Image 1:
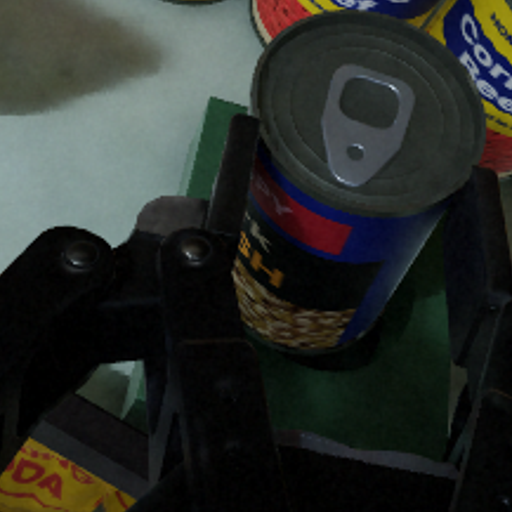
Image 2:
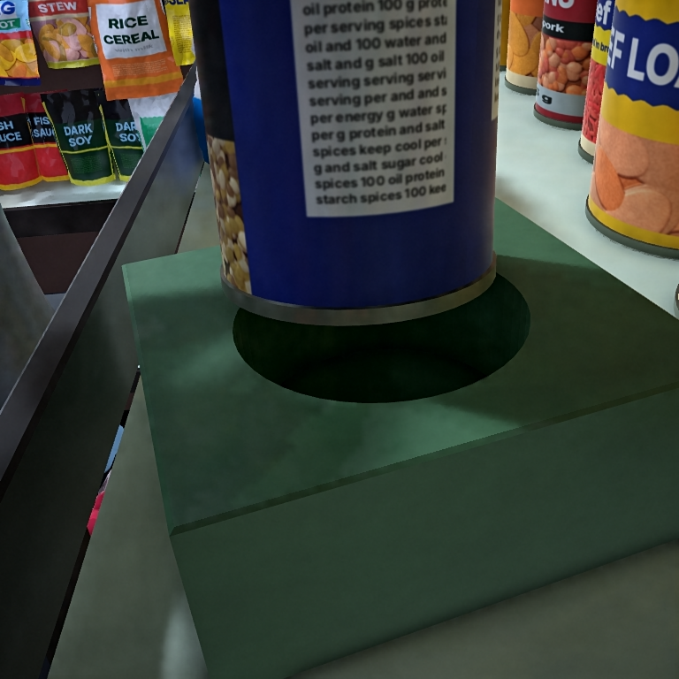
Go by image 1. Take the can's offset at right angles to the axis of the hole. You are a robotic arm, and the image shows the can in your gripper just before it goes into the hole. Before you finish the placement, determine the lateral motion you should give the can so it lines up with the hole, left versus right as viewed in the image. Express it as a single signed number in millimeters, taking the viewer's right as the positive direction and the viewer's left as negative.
+8.7 mm
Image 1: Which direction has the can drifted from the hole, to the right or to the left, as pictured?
It has drifted to the left.
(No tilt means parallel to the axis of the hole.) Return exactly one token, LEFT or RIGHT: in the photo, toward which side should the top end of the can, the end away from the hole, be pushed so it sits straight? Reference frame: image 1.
RIGHT
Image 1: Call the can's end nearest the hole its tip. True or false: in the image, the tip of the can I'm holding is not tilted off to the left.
True
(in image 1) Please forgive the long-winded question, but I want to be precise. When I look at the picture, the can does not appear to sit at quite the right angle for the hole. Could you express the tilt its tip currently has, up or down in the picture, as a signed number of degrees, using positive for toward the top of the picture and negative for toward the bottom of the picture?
-4°
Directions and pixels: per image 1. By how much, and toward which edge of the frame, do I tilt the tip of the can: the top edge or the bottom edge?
4° toward the top edge
